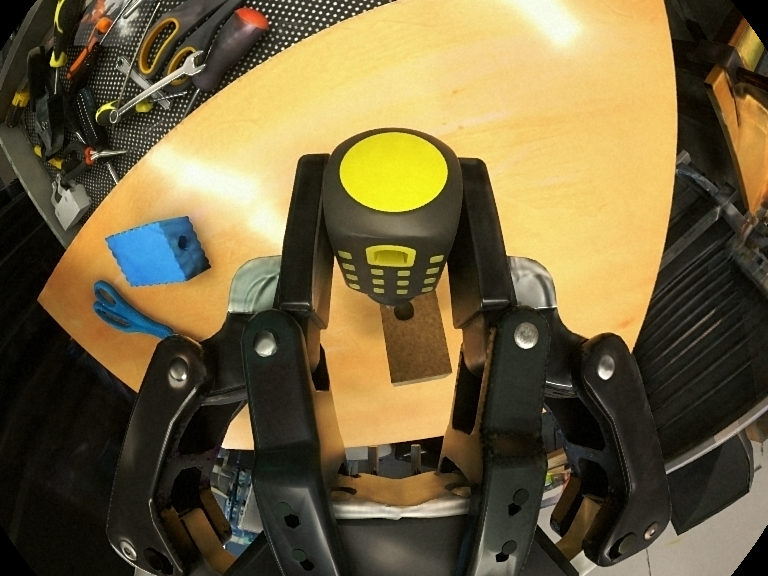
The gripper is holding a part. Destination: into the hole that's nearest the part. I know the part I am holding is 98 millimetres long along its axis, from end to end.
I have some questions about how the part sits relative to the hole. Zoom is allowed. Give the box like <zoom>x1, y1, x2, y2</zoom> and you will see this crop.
<zoom>340, 260, 440, 360</zoom>
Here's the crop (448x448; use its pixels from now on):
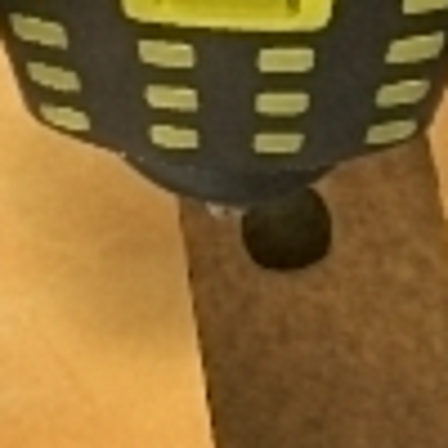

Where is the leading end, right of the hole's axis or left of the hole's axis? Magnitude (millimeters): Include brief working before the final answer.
Leading end at (229, 206), hole at (287, 227)
Gap along the axis ≈ 26.7 mm
Pushed straight in, it lands at (240, 271)
Its miss has a component of 51.3 px left
Scale that way ≈ 7.95 px/mm
Offset = 51.3 / 7.95 = 6.5 mm
So: left, 6.5 mm

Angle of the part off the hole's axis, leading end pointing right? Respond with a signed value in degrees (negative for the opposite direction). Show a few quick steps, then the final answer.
Leading end at (229, 206)
30 mm back along its center line: (232, 110)
If it were straight, that would be at (211, 100)
The difference has a component of 20.2 px right
At about 11.52 px/mm, that's 20.2 / 11.52 = 1.8 mm
Its tail end leans asin(1.8 / 30) = 3° that way, so its leading end points left
So: -3

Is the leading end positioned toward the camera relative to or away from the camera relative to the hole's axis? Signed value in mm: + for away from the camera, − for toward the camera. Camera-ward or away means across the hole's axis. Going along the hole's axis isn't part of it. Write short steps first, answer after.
Leading end at (229, 206), hole at (287, 227)
Gap along the axis ≈ 26.7 mm
Pushed straight in, it lands at (240, 271)
Its miss has a component of 39.6 px toward the camera
Scale that way ≈ 7.62 px/mm
Offset = 39.6 / 7.62 = 5.2 mm
So: -5.2

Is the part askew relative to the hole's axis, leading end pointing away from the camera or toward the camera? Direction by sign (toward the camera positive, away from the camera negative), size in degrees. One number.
-2

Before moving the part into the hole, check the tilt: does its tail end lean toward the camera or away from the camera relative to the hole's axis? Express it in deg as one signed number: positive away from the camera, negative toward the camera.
-2
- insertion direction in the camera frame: [0.07, 0.36, 0.93]
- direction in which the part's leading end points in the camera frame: [0.01, 0.33, 0.94]
